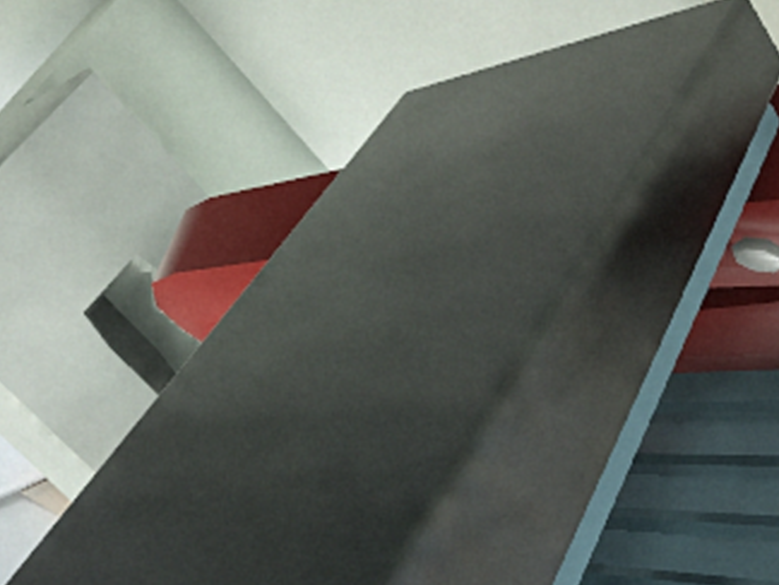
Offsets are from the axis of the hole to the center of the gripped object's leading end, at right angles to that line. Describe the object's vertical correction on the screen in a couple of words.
Move it down

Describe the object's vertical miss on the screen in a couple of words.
Too far up

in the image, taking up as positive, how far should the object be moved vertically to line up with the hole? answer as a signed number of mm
-4.9 mm

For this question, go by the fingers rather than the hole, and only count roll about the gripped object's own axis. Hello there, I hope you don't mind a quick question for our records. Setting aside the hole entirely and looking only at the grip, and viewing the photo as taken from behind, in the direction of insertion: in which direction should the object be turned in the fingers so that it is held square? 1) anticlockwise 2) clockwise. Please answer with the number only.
2

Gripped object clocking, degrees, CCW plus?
+12.4°

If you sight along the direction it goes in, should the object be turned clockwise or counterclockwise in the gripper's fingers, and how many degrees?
Clockwise, 12.4 degrees

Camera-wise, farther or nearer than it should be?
Nearer

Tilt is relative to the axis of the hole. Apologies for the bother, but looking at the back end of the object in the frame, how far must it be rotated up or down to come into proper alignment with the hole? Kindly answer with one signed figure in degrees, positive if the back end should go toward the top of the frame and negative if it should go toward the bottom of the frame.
-1.7°

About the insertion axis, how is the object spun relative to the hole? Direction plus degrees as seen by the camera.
CCW 13.7°

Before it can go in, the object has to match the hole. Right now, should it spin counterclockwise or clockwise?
clockwise

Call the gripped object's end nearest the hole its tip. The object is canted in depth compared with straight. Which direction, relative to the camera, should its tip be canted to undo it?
Away from the camera

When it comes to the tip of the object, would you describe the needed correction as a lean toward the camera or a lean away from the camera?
Away
